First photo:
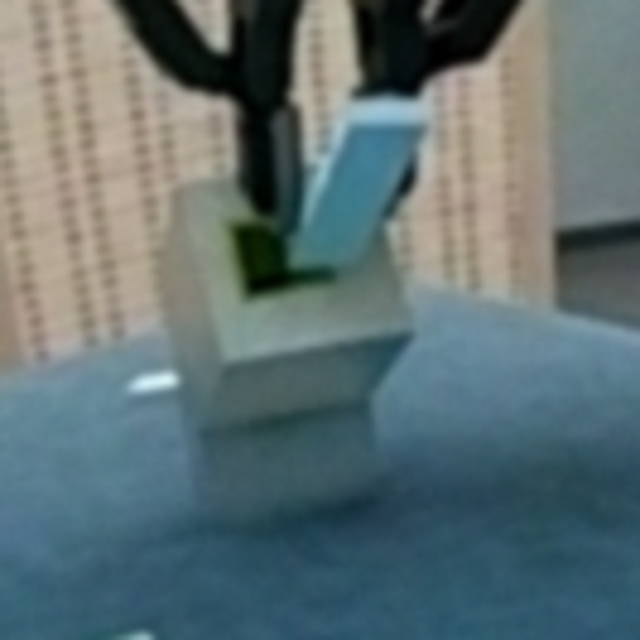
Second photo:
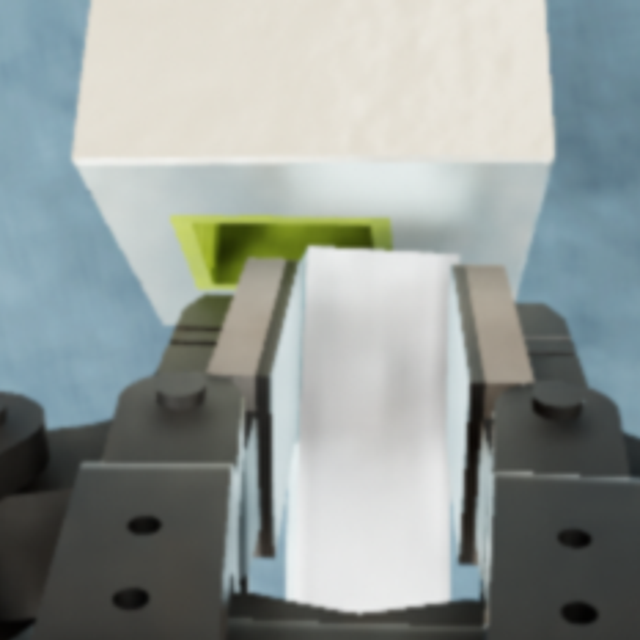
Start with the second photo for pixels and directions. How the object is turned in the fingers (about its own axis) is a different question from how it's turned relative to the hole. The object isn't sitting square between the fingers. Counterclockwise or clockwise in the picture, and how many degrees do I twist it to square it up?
Counterclockwise, 9°

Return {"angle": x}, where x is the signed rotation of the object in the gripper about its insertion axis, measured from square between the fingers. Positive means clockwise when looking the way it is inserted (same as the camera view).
{"angle": 9}

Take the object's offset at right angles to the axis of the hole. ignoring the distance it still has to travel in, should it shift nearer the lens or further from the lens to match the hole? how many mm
further from the lens, 2.4 mm

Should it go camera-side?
No.

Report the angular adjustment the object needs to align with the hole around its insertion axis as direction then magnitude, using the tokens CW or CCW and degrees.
CCW 9

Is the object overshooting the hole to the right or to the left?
right
